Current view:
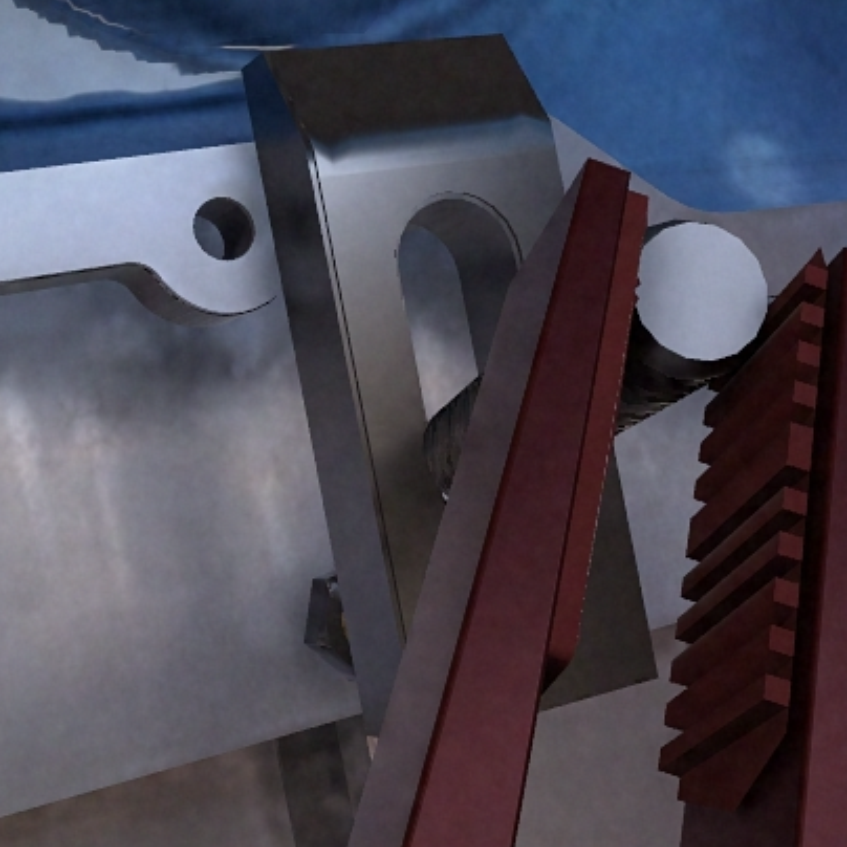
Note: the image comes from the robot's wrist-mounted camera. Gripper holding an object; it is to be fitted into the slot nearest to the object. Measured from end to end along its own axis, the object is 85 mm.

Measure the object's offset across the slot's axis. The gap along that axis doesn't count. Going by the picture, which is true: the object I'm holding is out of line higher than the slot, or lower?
lower
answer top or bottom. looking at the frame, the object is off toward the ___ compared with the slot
bottom
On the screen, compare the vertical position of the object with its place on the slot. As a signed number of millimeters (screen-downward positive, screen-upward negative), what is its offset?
+11.1 mm
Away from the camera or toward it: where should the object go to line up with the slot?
Away from it
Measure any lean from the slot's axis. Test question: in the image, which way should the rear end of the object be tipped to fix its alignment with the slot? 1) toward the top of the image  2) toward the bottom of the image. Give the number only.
2
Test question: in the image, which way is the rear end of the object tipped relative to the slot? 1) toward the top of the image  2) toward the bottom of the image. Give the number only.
1
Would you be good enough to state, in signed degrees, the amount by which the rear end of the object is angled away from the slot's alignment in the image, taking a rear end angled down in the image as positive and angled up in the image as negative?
-8.0°
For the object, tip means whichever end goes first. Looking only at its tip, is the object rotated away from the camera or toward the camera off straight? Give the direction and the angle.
Away from the camera, 12.5°
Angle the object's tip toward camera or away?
toward
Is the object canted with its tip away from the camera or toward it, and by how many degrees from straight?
Tip away from the camera, 12.5°
